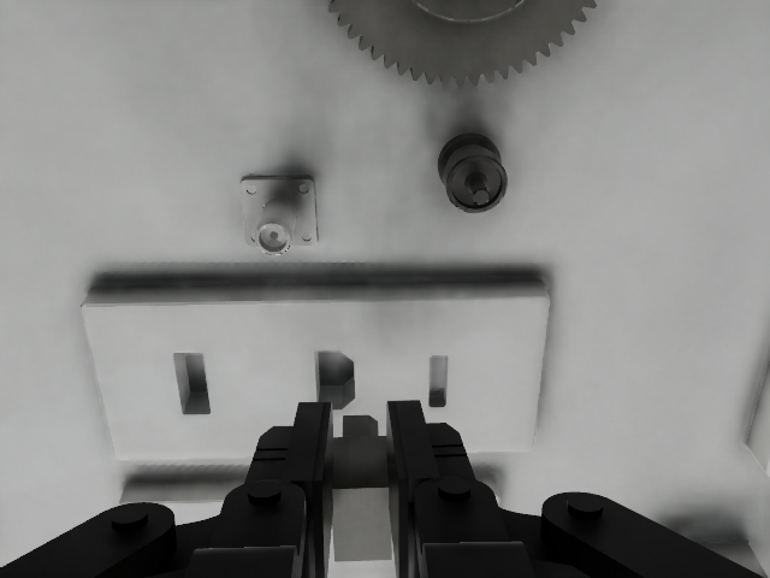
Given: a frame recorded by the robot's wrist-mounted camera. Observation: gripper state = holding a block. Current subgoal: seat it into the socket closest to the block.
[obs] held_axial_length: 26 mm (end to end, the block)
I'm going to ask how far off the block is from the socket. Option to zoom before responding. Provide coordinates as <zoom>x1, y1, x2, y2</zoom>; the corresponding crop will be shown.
<zoom>280, 318, 540, 578</zoom>
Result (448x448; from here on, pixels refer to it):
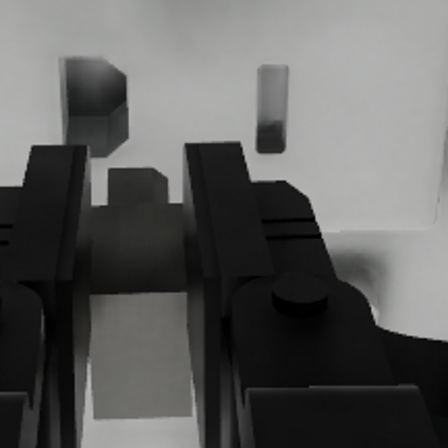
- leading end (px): (139, 214)
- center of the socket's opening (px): (94, 109)
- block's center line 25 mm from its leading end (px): (140, 352)
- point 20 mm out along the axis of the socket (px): (90, 192)
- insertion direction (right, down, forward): [-0.02, -0.47, 0.88]
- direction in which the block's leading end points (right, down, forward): [-0.03, -0.49, 0.87]
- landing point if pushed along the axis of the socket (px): (140, 118)
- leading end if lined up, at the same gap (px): (89, 204)

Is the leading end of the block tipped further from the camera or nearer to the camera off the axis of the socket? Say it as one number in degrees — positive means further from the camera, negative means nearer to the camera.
-1.3

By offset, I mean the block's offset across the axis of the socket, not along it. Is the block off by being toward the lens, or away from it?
Away from the lens, 2 mm.

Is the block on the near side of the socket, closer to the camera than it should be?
No
